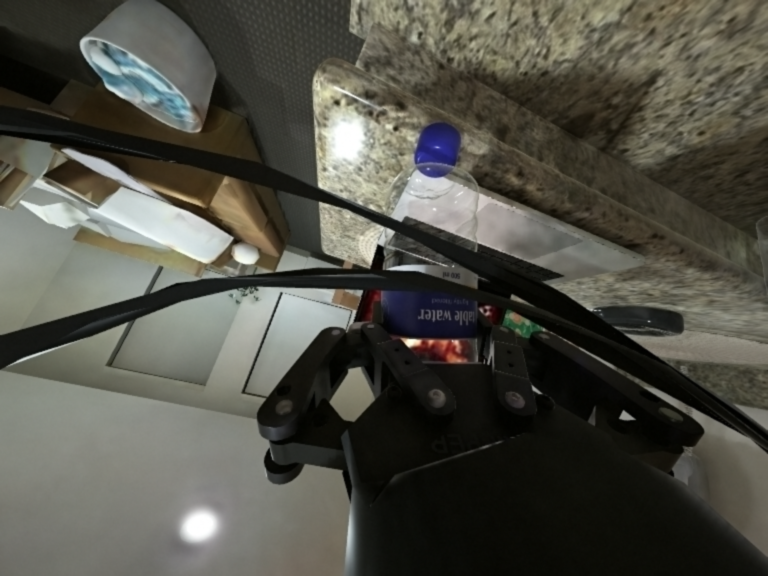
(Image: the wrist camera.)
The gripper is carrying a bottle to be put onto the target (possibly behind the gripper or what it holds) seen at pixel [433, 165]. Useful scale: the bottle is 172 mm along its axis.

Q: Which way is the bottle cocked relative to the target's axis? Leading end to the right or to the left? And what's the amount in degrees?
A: left, 12.4°

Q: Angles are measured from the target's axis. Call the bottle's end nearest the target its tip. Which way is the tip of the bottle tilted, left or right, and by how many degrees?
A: Left, 12.4 degrees

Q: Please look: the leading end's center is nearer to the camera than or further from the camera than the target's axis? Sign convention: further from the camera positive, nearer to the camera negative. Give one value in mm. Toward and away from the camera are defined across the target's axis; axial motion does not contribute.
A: 5.4

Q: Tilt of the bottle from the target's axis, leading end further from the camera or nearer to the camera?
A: nearer
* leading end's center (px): (429, 184)
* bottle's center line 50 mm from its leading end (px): (427, 251)
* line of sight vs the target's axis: 46.2°
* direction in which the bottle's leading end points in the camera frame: [0.04, -1.00, 0.08]
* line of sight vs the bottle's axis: 60.5°
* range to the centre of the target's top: 18.6 cm
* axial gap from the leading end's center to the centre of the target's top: 11.8 mm
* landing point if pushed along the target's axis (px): (432, 170)
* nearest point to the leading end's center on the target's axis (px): (430, 178)
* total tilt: 15.7°
